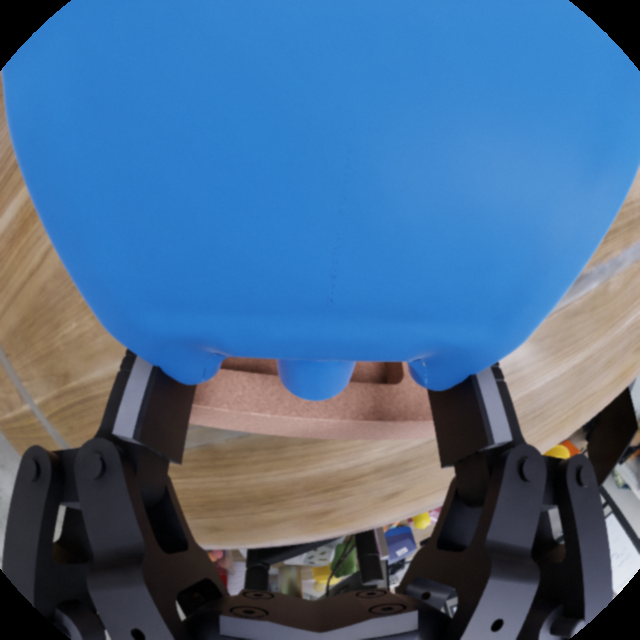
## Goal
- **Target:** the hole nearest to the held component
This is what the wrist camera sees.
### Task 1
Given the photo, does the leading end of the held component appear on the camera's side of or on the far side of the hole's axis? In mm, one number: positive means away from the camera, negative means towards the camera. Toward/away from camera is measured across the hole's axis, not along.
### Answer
-25

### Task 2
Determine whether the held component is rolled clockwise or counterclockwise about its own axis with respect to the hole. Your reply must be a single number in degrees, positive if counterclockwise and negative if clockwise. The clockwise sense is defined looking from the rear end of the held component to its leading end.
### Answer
+1

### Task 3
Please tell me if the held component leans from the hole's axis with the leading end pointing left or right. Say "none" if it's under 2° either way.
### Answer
Right

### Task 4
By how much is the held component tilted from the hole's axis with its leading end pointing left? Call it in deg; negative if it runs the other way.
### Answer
-5
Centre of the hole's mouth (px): (309, 351)
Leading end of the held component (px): (314, 368)
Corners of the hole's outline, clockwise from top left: (219, 316), (397, 335), (405, 385), (204, 366)
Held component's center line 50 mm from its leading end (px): (336, 176)
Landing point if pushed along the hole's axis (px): (302, 410)
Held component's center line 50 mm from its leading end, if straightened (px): (369, 182)
